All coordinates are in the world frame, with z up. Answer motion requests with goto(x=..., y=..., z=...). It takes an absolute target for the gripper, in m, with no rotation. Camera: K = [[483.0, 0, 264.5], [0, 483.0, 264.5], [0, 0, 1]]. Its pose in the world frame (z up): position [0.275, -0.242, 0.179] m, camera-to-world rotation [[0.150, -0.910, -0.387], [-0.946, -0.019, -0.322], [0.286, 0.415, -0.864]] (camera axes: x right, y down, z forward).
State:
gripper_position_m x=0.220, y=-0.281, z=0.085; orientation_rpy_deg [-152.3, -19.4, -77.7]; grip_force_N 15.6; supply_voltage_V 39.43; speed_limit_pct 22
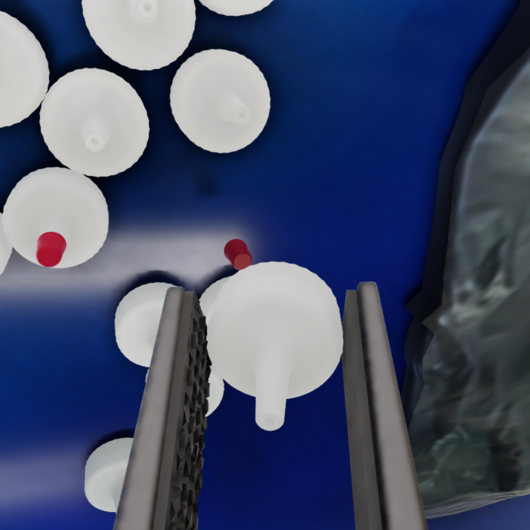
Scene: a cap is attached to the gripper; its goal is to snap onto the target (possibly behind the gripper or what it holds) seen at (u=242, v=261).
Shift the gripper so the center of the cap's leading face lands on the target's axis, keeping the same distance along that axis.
goto(x=0.220, y=-0.281, z=0.085)
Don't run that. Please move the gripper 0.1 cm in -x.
goto(x=0.219, y=-0.281, z=0.085)
